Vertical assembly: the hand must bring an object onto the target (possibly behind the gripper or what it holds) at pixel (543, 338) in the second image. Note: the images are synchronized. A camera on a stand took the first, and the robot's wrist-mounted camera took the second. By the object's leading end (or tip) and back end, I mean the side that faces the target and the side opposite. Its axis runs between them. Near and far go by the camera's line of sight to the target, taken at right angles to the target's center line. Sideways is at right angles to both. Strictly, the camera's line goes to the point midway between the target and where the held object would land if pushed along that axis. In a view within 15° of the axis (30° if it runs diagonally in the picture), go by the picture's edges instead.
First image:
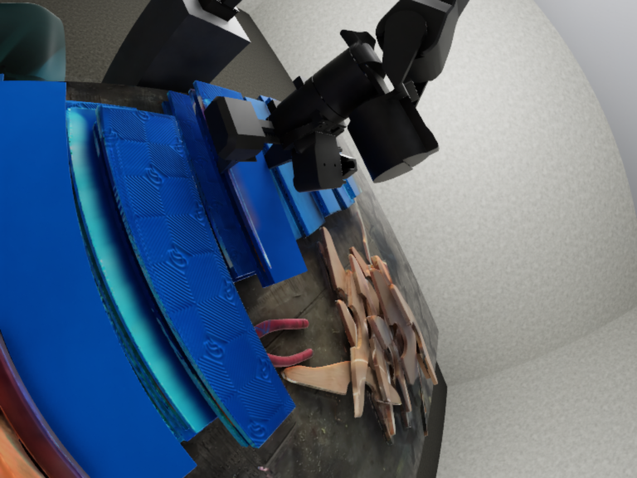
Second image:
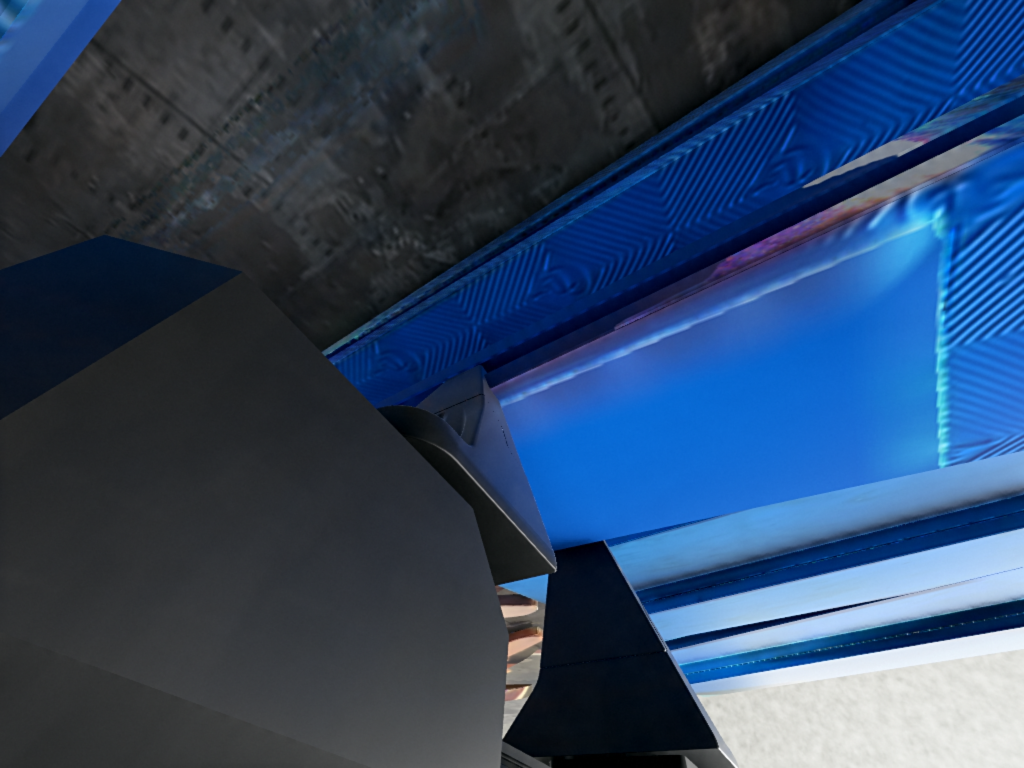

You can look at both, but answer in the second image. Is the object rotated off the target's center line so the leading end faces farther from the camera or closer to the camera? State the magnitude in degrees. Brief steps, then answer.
If it were straight, the object would be seen about 49° from end-on
It's seen about 45° from end-on
Its back end leans 49 - 45 = 4° closer to the camera, so its leading end points farther from the camera
Final answer: Farther, 4°
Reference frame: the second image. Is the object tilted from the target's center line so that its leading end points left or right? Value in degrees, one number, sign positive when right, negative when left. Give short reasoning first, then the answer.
Leading end at (493,431)
10 mm back along its center line: (490,453)
If it were straight, that would be at (493,454)
The difference has a component of 2.7 px left
At about 3.03 px/mm, that's 2.7 / 3.03 = 0.9 mm
Its back end leans asin(0.9 / 10) = 5° that way, so its leading end points right
Final answer: 5
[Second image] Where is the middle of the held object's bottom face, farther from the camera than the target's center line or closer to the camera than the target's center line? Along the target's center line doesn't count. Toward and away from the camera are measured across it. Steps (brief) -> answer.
The second image: leading end at (493,431), target at (543,338)
The first image: leading end at (235,178), target at (213,170)
Let g be the gap along the axis, d the offset away from the second image's camera, and s the offset to the right in the second image
s ≈ -19.7 mm
In the second image it looks 29.1 mm out along the axis: 0.59 g + 0.8 d + 0.09 s = 29.1
In the first image it looks 27.3 mm across the axis (down is positive): 0.87 d - 0.5 s = 27.3
Solving: g = 25.1 mm, d = 20.1 mm
Final answer: Farther
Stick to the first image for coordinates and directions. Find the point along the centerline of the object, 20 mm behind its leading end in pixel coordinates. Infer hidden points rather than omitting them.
(244,170)
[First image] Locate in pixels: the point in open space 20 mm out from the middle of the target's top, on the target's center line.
(222,162)
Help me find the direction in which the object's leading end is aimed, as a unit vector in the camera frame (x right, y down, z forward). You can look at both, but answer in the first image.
[-0.74, 0.34, 0.58]
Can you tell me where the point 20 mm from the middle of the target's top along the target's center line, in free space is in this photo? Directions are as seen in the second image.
(548,375)
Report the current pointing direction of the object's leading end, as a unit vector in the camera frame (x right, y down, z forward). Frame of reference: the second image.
[0.07, -0.61, 0.79]
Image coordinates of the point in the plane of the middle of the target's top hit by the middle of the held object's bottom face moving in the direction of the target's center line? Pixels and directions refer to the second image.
(493,383)
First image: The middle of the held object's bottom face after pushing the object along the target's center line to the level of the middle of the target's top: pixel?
(224,187)
